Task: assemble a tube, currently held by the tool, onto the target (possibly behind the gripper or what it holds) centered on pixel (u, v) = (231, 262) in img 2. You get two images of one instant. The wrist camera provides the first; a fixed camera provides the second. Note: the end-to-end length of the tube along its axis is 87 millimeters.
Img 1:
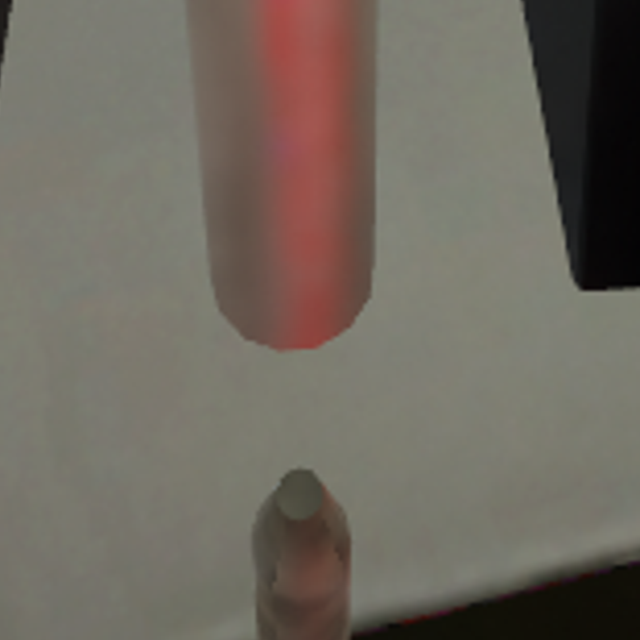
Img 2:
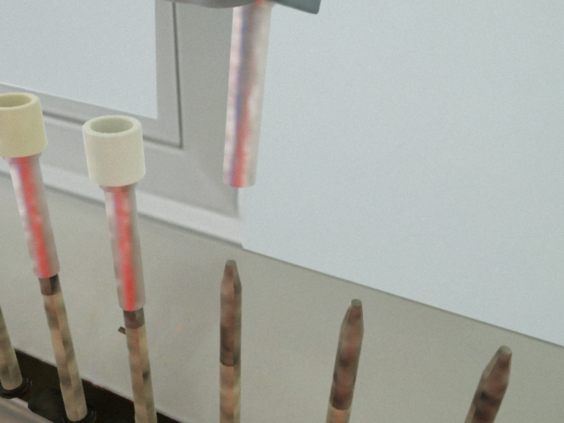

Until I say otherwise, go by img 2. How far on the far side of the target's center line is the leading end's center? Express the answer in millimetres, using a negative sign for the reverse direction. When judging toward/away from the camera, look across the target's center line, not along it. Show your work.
Img 2: leading end at (239, 181), target at (231, 262)
Img 1: leading end at (292, 268), target at (299, 493)
Let g be the gap along the axis, d the offset away from img 2's camera, and s the offset to the right in img 2
s ≈ 2.7 mm
In img 2 it looks 29.5 mm out along the axis: 0.81 g + 0.59 d = 29.5
In img 1 it looks -0.2 mm across the axis (right is positive): -0.61 d + 0.79 s = -0.2
Solving: g = 33.6 mm, d = 3.8 mm
So: 3.8

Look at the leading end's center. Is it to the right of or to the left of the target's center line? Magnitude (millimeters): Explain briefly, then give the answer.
Leading end at (239, 181), target at (231, 262)
Gap along the axis ≈ 33.8 mm
Pushed straight on, it lands at (238, 257)
Its miss has a component of 7.0 px to the right
Scale that way ≈ 2.56 px/mm
Offset = 7.0 / 2.56 = 2.7 mm
So: right, 2.7 mm

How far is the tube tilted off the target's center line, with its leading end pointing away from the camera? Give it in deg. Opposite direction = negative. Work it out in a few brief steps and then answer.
Leading end at (239, 181)
50 mm back along its center line: (250, 38)
If it were straight, that would be at (241, 40)
The difference has a component of 3.2 px further from the camera
At about 0.73 px/mm, that's 3.2 / 0.73 = 4.4 mm
Its back end leans asin(4.4 / 50) = 5° that way, so its leading end points nearer to the camera
So: -5

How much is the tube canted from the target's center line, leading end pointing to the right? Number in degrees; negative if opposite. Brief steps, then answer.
Leading end at (239, 181)
50 mm back along its center line: (250, 38)
If it were straight, that would be at (241, 40)
The difference has a component of 9.3 px to the right
At about 3.13 px/mm, that's 9.3 / 3.13 = 3.0 mm
Its back end leans asin(3.0 / 50) = 3° that way, so its leading end points to the left
So: -3
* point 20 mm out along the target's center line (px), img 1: (297, 406)
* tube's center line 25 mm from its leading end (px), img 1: (284, 65)
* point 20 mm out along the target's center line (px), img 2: (231, 218)
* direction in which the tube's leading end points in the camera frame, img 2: [-0.11, 0.90, 0.43]
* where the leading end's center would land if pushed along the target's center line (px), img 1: (296, 433)
